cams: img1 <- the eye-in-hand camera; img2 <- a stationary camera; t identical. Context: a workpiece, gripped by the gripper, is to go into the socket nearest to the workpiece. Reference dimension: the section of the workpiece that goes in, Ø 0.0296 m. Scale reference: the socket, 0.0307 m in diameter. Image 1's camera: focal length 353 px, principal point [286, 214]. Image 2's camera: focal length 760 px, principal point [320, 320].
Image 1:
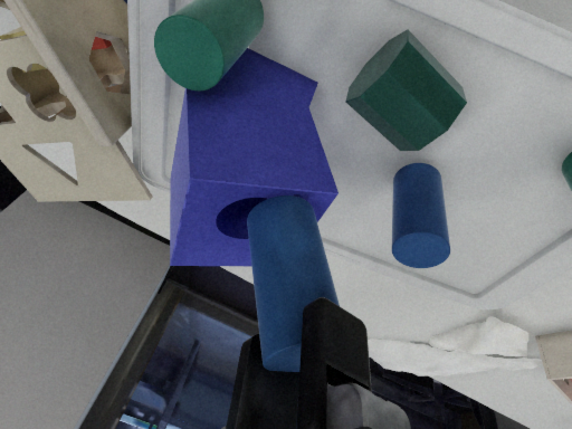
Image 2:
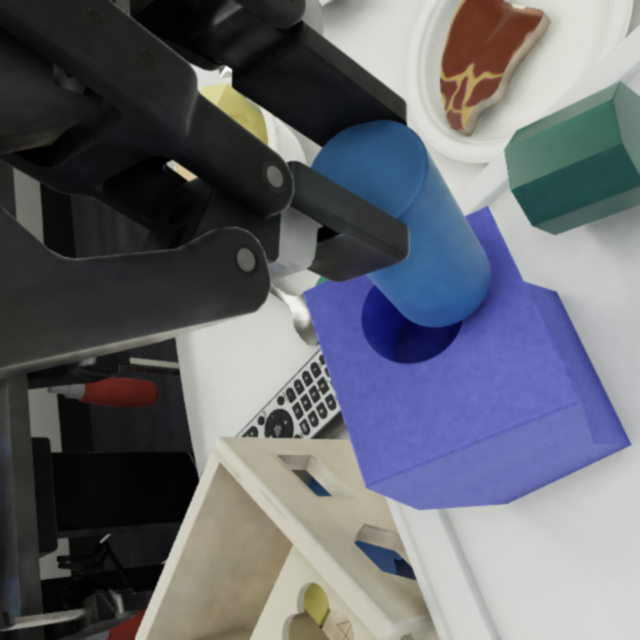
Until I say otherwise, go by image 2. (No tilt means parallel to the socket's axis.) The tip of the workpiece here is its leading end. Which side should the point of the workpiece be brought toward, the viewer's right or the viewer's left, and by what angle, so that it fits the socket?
The viewer's left, 3°

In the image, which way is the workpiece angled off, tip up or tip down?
Tip down

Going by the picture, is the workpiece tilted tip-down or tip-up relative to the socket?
tip-down

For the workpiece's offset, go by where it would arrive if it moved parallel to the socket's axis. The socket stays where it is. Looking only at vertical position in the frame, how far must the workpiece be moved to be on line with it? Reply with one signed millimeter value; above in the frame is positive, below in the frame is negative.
-8.3 mm

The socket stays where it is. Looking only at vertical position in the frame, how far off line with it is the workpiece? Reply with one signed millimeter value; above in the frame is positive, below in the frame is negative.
+8.3 mm

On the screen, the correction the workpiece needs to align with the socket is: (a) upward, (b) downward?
(b) downward

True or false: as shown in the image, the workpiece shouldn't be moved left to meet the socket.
False
